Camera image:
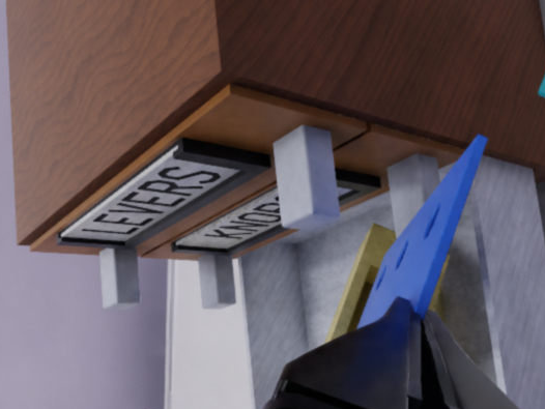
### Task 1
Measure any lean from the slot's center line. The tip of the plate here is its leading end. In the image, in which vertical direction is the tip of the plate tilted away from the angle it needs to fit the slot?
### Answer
Up
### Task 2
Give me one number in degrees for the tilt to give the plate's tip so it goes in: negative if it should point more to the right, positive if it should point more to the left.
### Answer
+5°
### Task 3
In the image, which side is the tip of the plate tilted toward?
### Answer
Right
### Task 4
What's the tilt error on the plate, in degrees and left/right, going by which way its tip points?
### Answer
5° right
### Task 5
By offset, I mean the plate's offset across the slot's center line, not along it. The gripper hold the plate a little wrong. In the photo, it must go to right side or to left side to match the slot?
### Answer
Left side
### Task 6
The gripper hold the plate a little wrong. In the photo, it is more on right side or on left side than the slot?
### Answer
Right side
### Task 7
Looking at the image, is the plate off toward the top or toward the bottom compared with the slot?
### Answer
It's off toward the top of the image.
